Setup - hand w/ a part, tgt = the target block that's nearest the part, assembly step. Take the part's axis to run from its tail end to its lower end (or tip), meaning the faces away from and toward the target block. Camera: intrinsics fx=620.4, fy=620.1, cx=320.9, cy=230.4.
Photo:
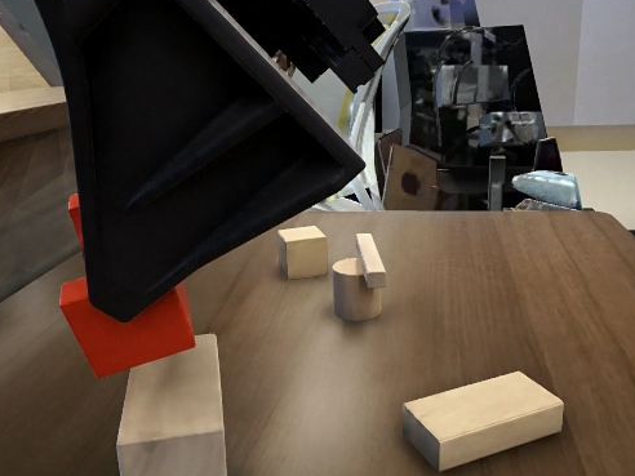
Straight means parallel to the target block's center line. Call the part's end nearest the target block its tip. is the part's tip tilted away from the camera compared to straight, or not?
yes
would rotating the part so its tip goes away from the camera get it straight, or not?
no
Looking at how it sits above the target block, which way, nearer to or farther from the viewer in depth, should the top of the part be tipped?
Away from the viewer
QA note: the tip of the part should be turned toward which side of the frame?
Left
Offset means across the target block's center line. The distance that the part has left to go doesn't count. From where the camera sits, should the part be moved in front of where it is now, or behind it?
in front
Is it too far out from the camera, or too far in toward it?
Too far out from the camera, 14.1 mm.
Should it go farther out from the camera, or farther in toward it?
Farther in toward the camera, 14.1 mm.
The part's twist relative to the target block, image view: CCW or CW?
CCW
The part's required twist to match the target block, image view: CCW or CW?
CW
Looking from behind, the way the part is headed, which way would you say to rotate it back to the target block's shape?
Clockwise.
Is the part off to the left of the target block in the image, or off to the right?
It's off to the left.
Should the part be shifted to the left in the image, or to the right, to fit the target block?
It should be shifted to the right.
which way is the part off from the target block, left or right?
left
